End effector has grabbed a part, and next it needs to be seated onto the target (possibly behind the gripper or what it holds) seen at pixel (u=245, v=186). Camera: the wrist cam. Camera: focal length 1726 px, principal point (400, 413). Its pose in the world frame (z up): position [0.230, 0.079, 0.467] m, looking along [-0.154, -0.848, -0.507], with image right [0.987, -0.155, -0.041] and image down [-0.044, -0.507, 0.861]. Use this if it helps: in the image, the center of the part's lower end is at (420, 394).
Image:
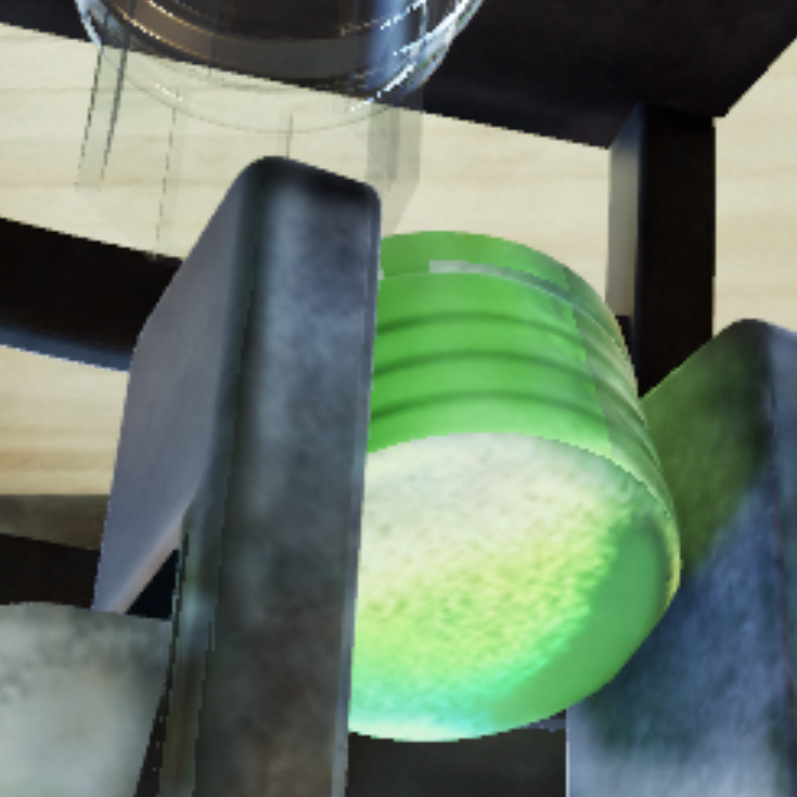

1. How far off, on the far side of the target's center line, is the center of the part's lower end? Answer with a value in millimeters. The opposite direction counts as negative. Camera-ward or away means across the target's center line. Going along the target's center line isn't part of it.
9.4
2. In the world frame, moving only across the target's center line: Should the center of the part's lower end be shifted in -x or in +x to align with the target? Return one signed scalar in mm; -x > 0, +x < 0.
9.0
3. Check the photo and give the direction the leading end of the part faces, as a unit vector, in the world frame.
[-0.19, -0.27, -0.94]
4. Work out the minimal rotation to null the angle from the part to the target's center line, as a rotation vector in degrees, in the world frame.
[16, -11, 0]
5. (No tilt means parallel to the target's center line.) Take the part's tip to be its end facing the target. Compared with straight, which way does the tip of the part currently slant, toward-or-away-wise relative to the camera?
Away from the camera
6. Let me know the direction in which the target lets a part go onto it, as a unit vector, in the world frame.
[0.00, 0.00, -1.00]
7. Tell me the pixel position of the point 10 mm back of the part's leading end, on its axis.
(440, 509)
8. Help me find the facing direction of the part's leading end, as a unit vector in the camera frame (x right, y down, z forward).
[-0.11, -0.67, 0.74]
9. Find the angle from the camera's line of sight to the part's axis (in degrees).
42
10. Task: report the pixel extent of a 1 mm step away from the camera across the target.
10.4
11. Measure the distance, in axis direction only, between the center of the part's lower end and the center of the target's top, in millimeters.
7.8
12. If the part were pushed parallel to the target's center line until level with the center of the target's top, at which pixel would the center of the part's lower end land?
(424, 291)
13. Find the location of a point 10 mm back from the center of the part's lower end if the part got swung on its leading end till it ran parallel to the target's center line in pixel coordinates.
(414, 539)
